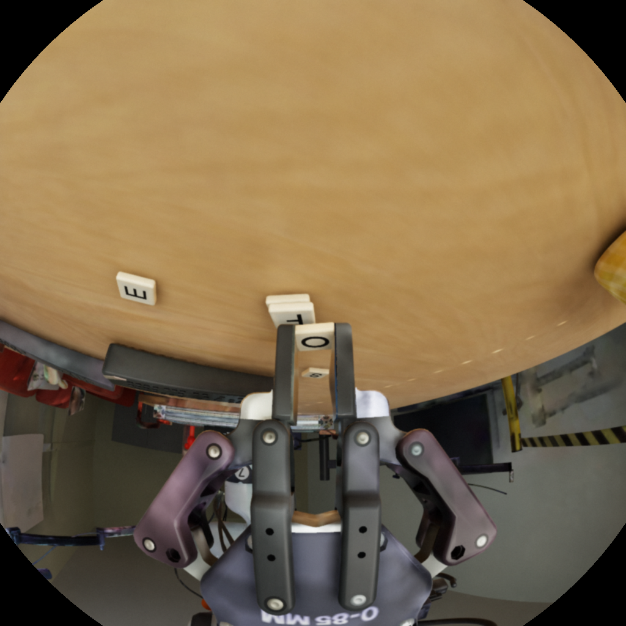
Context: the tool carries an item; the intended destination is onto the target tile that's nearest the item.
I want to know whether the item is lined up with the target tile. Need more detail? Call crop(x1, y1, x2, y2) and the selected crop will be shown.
crop(250, 240, 390, 380)
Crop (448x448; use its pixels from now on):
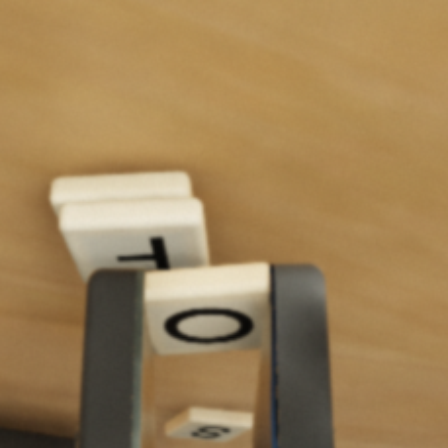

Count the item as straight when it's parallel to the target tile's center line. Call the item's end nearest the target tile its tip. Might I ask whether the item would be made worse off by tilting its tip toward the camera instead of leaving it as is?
No

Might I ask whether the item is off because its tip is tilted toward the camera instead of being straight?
No

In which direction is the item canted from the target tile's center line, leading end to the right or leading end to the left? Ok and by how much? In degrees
right, 1 degree

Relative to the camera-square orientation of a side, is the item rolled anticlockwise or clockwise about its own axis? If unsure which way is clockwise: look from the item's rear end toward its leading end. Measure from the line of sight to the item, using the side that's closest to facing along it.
anticlockwise

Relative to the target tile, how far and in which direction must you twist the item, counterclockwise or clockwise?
Twist it 6° clockwise.

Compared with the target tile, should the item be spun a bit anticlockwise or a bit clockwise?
clockwise

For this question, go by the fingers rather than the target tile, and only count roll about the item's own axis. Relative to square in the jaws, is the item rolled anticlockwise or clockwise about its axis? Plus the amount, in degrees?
anticlockwise, 10 degrees
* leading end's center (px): x=208, y=298
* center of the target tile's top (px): x=137, y=257
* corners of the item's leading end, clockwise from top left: x=122, y=270, x=272, y=257, x=283, y=323, x=153, y=332
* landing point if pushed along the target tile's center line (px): x=207, y=257
